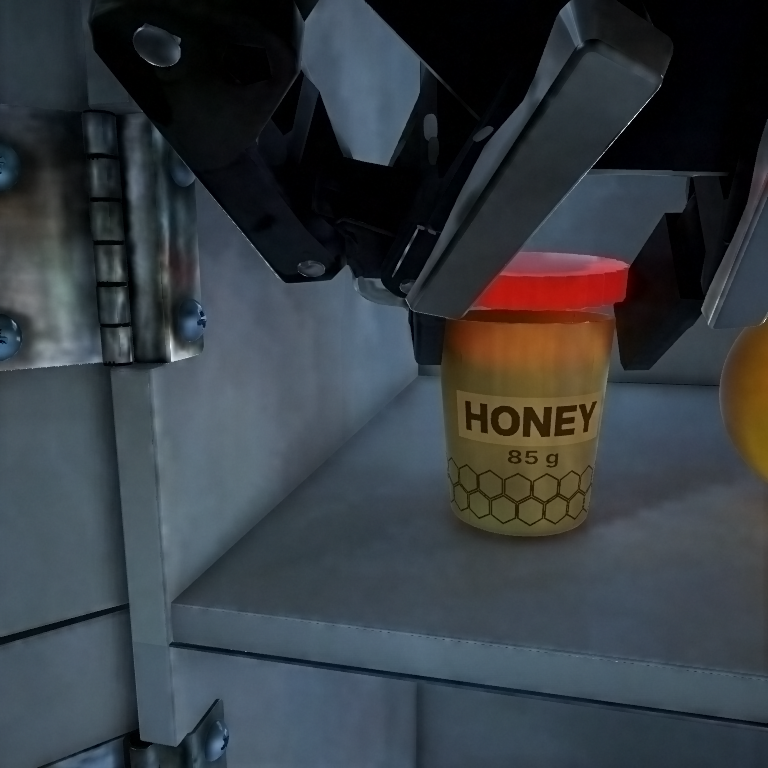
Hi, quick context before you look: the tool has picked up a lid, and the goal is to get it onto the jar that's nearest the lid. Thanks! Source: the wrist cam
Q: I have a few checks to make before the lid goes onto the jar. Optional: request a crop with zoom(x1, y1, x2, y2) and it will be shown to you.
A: zoom(400, 200, 700, 500)
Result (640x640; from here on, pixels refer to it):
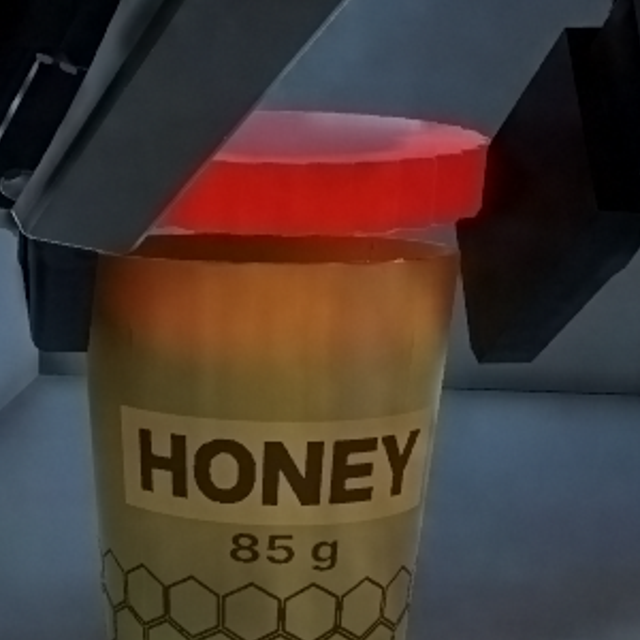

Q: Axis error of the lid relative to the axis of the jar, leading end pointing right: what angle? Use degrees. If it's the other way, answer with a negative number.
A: -1.1

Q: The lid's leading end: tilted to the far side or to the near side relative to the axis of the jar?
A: Far side

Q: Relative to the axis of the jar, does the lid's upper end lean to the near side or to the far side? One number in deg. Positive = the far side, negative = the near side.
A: -6.8

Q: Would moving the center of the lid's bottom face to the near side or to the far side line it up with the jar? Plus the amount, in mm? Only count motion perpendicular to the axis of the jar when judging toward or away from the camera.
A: Can't tell exactly from this view: somewhere between 10 mm to the near side and 3 mm to the far side. I'd look again from closer, or from another side.

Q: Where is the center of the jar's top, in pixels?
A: (264, 245)

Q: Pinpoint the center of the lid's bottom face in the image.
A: (268, 197)

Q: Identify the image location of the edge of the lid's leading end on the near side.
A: (266, 237)

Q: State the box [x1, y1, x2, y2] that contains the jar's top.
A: [78, 232, 462, 263]

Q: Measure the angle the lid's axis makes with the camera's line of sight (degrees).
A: 80.4

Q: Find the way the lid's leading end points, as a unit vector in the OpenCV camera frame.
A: [0.01, 0.95, 0.30]

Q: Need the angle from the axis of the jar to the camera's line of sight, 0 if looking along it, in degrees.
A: 85.2

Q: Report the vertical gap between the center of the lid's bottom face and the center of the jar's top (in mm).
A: 6

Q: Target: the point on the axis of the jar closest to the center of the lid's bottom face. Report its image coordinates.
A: (265, 198)

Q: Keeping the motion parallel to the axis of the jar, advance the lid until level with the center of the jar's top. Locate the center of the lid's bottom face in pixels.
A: (266, 243)

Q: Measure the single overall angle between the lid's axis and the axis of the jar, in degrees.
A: 6.8
